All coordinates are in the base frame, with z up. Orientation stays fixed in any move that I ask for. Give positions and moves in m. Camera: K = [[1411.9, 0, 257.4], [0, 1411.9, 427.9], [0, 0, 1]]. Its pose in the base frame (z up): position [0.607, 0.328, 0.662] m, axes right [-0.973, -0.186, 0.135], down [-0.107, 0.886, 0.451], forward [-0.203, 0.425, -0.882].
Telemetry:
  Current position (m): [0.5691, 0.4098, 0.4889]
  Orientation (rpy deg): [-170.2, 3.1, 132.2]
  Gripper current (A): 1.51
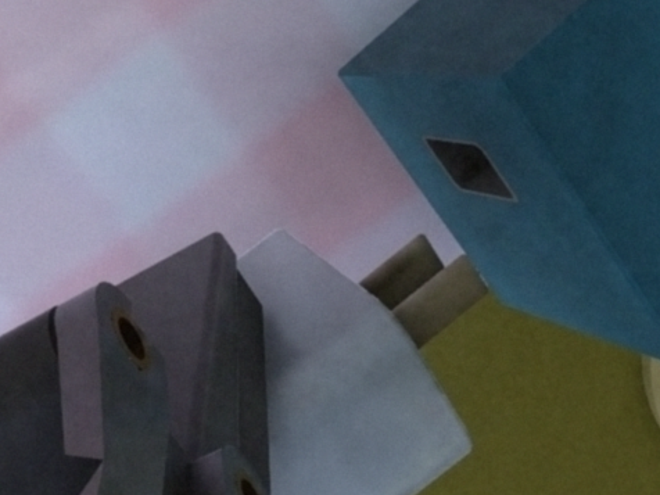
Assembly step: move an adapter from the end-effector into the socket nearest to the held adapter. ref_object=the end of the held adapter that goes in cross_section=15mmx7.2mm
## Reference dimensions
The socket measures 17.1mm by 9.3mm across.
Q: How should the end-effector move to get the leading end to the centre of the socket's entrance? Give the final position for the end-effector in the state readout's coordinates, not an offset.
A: [0.5688, 0.3984, 0.4828]
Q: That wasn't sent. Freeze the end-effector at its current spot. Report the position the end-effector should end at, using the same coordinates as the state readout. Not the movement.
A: [0.5691, 0.4098, 0.4889]
